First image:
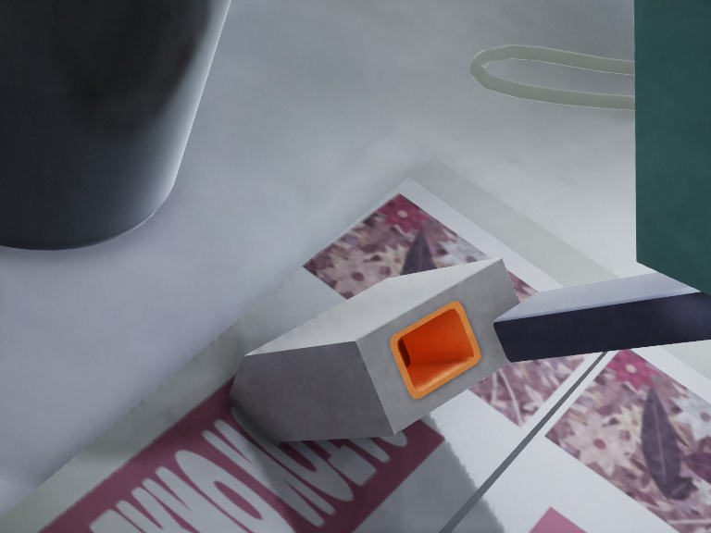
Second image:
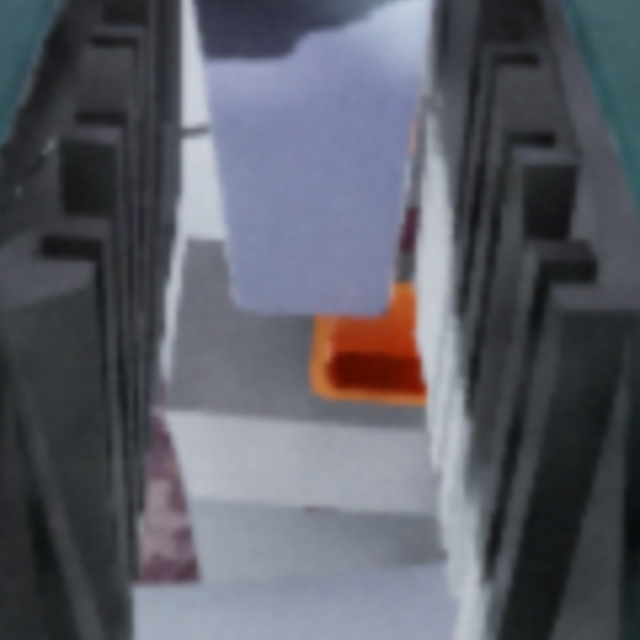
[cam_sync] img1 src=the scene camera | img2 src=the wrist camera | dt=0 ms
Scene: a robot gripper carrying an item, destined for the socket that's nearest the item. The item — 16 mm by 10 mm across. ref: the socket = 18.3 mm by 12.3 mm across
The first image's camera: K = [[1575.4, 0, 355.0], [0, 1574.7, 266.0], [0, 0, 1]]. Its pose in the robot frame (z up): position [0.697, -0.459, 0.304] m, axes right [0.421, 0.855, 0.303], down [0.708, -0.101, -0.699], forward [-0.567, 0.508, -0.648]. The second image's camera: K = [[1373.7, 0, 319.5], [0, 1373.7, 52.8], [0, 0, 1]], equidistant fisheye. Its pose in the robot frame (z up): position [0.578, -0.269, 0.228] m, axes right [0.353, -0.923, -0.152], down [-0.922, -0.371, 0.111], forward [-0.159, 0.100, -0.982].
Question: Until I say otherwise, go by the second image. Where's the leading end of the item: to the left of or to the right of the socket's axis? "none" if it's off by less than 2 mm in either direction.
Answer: Left
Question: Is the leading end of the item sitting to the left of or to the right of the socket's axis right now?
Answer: Left
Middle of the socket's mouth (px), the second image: (409, 343)
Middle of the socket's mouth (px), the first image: (436, 349)
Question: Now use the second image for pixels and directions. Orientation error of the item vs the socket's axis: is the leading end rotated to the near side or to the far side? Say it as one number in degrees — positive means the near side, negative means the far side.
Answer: 0
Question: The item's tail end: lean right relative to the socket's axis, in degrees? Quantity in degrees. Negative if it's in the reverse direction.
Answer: -1
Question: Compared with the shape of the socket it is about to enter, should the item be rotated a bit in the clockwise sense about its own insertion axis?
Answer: Yes
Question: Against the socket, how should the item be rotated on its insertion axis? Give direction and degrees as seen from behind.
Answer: Clockwise 2°
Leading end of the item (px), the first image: (523, 327)
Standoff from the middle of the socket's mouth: 16 mm
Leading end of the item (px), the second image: (313, 272)
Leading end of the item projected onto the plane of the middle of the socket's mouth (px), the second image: (312, 325)
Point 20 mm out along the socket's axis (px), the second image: (424, 278)
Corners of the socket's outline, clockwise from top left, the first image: (394, 340), (455, 305), (476, 357), (416, 394)
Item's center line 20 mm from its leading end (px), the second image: (314, 190)
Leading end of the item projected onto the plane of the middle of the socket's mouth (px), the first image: (474, 333)
